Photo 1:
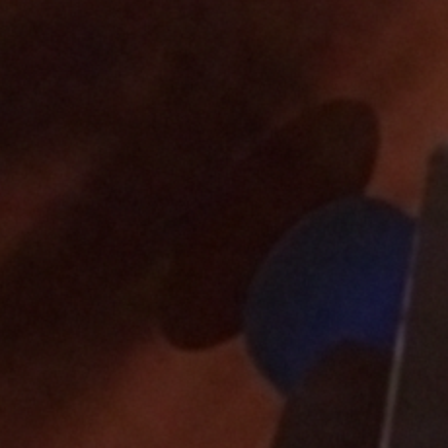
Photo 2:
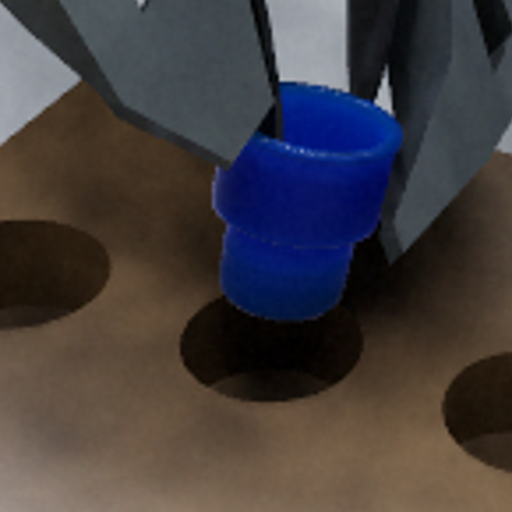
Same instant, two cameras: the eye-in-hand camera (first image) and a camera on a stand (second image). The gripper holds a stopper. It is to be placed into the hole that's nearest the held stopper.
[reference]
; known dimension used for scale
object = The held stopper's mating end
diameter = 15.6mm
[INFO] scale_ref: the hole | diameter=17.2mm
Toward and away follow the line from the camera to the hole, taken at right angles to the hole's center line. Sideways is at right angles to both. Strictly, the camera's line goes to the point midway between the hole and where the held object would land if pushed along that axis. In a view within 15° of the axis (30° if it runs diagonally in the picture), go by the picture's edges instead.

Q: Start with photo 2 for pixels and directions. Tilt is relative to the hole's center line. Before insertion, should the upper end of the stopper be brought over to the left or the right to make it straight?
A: left
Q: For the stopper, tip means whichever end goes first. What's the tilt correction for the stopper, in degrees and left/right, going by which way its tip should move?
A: 6.9° right
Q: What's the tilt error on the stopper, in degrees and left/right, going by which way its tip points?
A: 6.9° left
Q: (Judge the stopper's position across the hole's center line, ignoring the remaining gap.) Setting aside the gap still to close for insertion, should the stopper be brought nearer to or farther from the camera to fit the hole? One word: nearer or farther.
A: nearer
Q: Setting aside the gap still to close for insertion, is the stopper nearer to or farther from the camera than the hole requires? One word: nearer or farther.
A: farther
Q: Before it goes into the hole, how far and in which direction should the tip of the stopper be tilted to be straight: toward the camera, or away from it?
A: 9.1° away from the camera
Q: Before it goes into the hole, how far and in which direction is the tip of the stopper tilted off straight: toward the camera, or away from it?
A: 9.1° toward the camera
